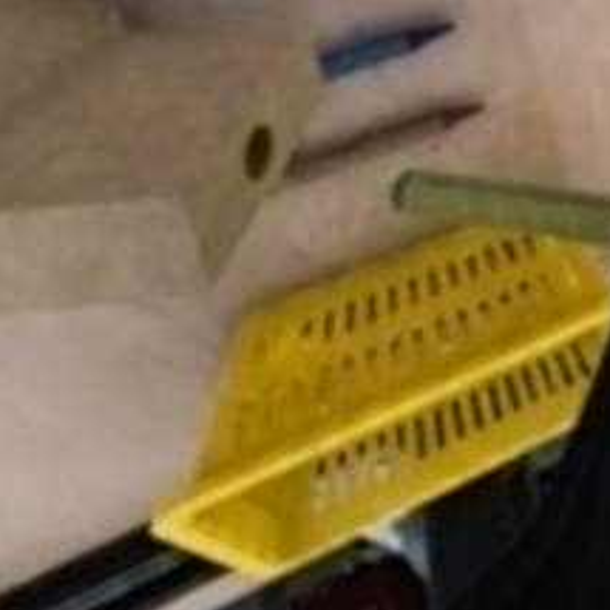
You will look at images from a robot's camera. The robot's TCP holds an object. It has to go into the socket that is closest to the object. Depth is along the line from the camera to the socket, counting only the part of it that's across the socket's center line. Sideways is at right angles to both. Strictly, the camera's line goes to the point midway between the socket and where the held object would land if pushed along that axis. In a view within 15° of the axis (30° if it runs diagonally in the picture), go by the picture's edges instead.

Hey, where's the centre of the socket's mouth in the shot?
x=259, y=152

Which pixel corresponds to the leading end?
x=402, y=191

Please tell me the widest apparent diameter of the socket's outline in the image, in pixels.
60 px

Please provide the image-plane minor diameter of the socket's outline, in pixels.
27 px

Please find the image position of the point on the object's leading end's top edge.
x=406, y=169

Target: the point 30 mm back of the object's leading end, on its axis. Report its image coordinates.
x=546, y=211

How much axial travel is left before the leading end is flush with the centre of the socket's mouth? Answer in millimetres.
29.1 mm

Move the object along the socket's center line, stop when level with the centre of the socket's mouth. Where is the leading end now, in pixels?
x=242, y=206

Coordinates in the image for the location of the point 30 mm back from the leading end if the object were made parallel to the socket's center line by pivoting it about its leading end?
x=562, y=175

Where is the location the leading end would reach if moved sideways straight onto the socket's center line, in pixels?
x=411, y=138

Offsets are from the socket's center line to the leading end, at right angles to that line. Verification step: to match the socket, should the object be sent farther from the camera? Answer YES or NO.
YES

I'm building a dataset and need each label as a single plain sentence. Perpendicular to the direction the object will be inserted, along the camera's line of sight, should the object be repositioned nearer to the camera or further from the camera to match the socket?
It should be repositioned further from the camera.

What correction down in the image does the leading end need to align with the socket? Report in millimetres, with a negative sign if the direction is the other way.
-9.3

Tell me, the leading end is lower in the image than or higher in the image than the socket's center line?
Lower

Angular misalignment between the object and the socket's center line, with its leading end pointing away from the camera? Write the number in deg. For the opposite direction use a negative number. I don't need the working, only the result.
+19

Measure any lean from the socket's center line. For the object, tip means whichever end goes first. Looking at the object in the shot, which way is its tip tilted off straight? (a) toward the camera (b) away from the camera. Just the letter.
b

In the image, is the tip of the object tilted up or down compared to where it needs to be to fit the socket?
up
